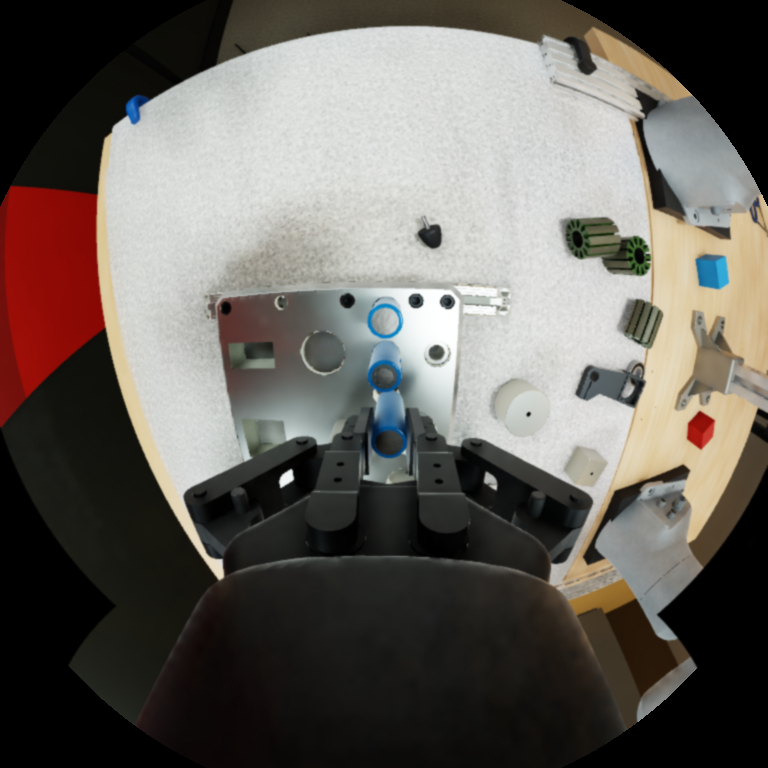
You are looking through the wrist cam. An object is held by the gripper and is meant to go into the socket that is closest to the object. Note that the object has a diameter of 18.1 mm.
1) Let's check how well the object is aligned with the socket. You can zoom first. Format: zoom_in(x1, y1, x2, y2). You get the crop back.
zoom_in(330, 350, 440, 460)
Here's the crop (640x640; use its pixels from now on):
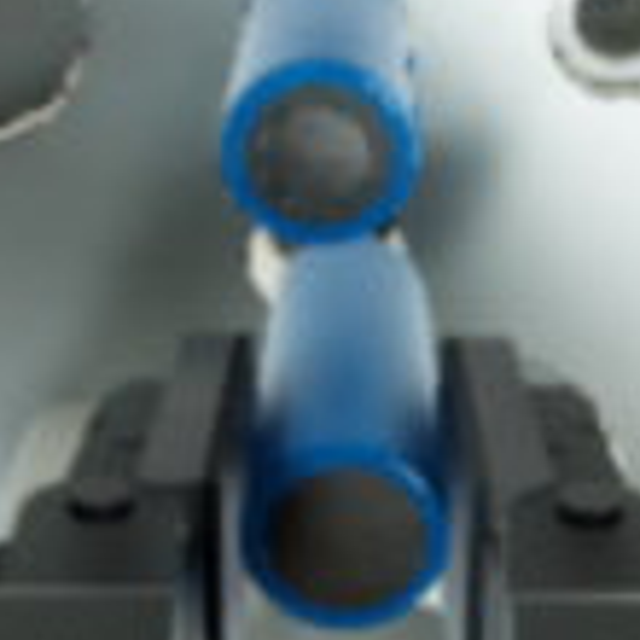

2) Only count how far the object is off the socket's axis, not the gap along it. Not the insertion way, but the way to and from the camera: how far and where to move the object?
2.8 mm closer to the camera

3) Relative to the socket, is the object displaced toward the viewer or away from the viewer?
Away from the viewer

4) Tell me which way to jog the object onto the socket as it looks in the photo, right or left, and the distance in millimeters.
Left, 2.9 millimeters

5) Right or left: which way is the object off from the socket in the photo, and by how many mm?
Right, 2.9 mm

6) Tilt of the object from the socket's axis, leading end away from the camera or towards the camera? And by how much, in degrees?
away, 5 deg

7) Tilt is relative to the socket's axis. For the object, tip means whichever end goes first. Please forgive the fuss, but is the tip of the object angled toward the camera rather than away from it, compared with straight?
No

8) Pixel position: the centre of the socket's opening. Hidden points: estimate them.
(325, 259)

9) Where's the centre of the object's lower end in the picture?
(349, 302)

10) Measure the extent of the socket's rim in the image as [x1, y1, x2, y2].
[251, 189, 400, 327]

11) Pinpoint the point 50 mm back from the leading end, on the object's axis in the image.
(345, 475)

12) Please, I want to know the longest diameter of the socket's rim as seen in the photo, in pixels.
150 px

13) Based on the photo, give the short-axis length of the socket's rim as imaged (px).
137 px

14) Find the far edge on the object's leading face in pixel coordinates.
(348, 372)

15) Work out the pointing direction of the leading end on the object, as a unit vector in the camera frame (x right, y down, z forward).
[0.03, -0.26, 0.96]

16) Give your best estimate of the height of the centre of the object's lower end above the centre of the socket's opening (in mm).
6.8 mm

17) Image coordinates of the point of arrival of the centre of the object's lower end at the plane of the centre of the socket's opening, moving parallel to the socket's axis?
(349, 280)

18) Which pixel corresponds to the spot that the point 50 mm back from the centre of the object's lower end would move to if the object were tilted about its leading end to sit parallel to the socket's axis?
(350, 516)
